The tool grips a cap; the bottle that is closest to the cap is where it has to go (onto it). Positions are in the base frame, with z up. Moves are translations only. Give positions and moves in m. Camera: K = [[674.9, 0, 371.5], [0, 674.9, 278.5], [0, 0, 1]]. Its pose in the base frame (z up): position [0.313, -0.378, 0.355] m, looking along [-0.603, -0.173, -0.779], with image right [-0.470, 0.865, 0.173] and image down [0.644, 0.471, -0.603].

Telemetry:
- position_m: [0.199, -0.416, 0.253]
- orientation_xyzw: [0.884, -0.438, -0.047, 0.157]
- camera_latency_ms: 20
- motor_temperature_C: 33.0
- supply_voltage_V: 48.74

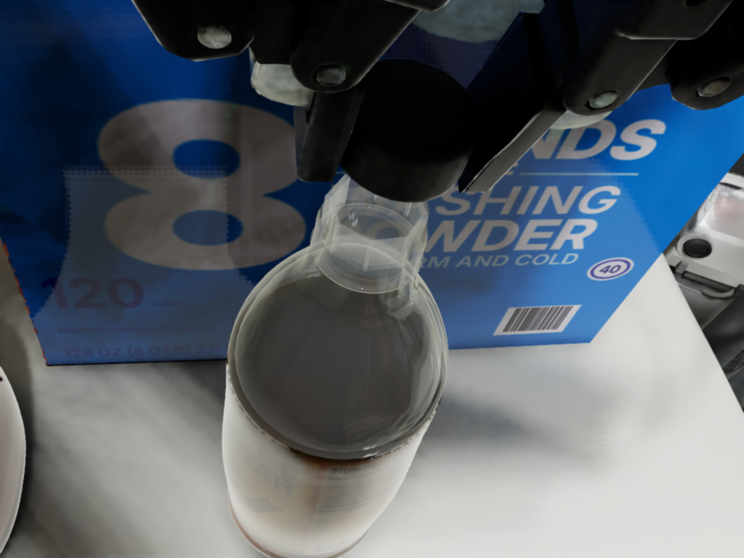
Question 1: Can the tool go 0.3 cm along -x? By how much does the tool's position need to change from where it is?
[-0.003, 0.000, 0.000]
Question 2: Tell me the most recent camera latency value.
20 ms
